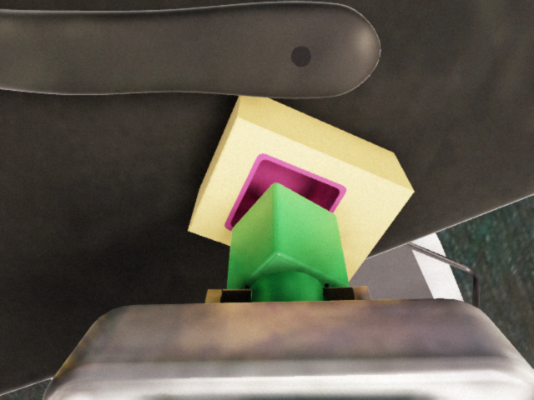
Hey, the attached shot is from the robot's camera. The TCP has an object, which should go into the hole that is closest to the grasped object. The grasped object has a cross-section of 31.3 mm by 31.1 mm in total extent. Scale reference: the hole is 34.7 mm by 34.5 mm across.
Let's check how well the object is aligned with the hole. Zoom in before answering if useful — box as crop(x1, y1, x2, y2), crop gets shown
crop(180, 50, 420, 290)
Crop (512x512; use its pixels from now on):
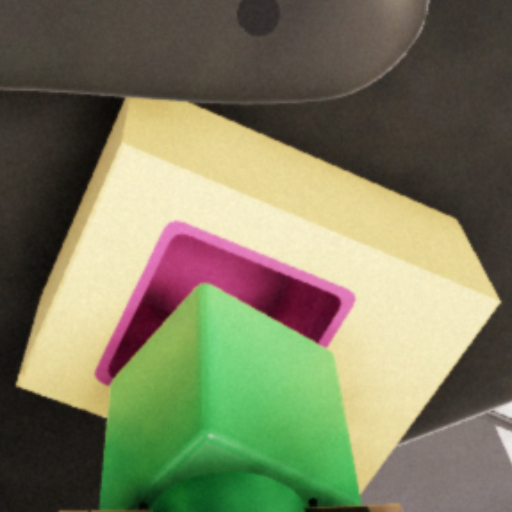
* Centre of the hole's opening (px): [221, 338]
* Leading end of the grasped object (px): [221, 367]
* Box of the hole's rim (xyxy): [104, 229, 345, 432]
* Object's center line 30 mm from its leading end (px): [225, 493]
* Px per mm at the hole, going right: 5.3
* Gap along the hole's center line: 6 mm
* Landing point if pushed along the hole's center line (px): [220, 350]
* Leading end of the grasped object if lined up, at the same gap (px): [222, 355]

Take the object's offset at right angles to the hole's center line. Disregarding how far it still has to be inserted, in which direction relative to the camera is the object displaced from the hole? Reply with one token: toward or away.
away

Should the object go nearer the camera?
Yes

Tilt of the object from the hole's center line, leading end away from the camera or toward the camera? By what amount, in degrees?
Toward, 9°

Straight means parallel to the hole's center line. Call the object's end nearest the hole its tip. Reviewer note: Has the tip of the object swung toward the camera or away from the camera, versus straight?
The tip has swung 9° toward the camera.

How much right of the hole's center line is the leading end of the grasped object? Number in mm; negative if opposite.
0

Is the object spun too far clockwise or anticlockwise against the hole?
clockwise

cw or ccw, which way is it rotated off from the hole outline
cw
